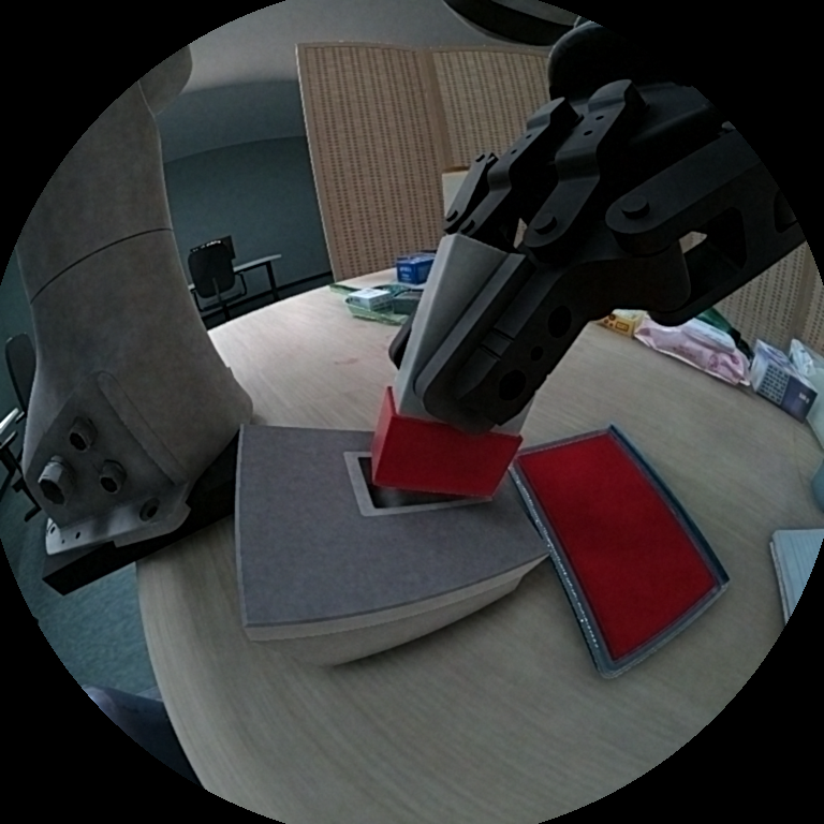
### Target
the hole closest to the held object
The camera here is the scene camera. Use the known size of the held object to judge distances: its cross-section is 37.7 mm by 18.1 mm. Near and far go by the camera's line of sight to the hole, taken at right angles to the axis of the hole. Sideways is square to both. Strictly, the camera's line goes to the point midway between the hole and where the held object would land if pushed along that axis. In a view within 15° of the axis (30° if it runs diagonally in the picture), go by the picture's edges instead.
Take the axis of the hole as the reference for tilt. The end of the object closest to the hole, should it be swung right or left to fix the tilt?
It should be swung left.
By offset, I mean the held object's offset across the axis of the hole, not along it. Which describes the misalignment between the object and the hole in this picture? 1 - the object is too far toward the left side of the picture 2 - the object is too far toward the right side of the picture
2
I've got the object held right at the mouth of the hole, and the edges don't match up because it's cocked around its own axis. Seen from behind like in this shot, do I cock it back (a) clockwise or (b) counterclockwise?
b
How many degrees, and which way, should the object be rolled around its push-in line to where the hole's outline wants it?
16° counterclockwise.
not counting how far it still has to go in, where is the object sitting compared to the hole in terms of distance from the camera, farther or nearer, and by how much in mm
nearer, 1 mm
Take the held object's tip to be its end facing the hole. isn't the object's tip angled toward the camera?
yes
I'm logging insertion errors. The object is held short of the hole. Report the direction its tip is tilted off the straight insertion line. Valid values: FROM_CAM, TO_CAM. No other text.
TO_CAM
